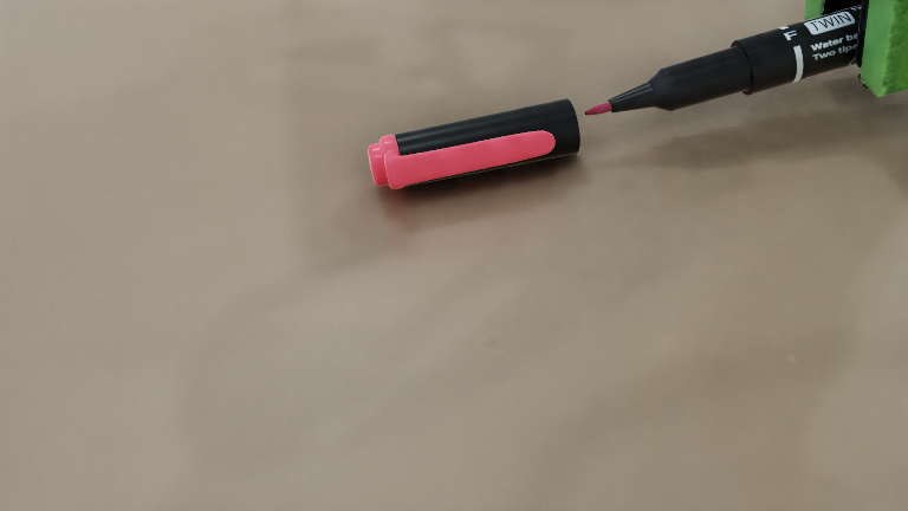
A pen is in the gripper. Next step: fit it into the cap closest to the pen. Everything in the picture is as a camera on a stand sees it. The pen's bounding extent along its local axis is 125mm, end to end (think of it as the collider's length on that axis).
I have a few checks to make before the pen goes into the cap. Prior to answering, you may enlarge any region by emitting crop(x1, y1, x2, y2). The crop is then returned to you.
crop(530, 20, 710, 200)
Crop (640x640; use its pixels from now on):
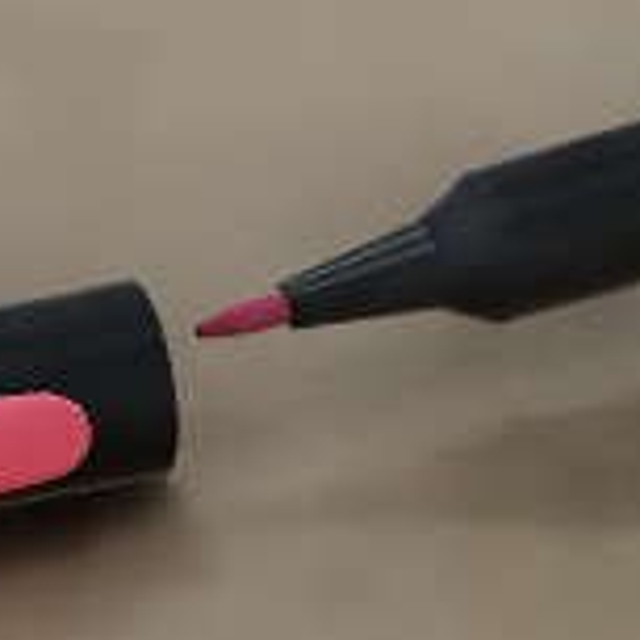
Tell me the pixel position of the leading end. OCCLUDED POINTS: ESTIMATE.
(194, 333)
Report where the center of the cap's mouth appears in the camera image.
(150, 376)
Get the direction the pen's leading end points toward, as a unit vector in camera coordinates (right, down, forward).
[-0.96, 0.28, -0.03]
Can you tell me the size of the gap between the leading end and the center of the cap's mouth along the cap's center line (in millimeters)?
2.4
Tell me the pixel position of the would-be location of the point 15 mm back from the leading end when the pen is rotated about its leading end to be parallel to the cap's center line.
(457, 279)
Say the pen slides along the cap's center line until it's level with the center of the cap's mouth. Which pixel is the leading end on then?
(152, 341)
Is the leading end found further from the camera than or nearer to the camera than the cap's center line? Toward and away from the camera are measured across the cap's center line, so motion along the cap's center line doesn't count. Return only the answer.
Nearer
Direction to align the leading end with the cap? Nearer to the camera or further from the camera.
Further
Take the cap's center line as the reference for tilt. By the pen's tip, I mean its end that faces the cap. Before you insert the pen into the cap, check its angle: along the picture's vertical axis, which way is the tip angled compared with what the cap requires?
Down
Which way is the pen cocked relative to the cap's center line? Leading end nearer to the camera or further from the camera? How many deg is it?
3° further
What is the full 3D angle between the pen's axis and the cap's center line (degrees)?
6
